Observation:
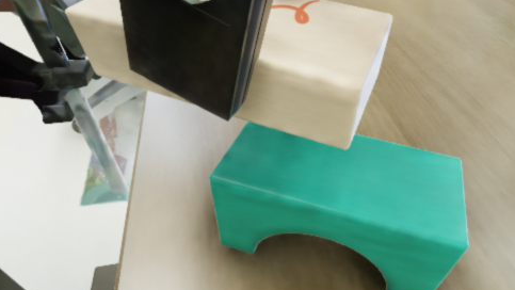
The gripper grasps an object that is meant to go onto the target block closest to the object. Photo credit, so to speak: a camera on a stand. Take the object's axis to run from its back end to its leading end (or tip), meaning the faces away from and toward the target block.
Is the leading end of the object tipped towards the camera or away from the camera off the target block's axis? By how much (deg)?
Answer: 5.3° away
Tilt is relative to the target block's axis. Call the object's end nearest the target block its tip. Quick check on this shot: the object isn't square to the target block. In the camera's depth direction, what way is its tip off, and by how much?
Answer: Away from the camera, 5.3°
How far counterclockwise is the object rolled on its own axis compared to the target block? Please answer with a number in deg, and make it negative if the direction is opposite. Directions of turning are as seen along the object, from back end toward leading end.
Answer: -4.3
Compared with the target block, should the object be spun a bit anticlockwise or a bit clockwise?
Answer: anticlockwise
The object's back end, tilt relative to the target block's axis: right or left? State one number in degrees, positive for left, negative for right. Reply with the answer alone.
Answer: 1.1
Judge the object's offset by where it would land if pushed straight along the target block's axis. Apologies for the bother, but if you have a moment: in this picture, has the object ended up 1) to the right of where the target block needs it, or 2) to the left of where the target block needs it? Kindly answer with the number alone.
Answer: 2
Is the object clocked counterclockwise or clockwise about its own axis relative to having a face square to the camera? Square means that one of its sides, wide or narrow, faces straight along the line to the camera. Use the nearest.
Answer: Clockwise
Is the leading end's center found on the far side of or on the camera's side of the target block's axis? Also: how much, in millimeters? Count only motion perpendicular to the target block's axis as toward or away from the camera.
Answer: 11.8 mm to the far side
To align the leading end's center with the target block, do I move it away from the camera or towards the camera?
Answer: Towards
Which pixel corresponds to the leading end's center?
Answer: (242, 75)
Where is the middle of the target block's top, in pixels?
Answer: (343, 166)
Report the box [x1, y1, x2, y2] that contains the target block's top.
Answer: [205, 108, 471, 250]
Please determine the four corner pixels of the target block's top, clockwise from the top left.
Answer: (254, 108), (463, 156), (471, 250), (205, 178)
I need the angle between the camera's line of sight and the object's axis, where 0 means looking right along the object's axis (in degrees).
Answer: 55.7
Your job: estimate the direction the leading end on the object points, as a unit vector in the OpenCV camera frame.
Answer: [-0.05, 0.64, 0.77]
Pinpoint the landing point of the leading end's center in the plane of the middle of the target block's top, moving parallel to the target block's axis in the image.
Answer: (245, 130)
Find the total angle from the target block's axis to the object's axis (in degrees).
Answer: 5.4
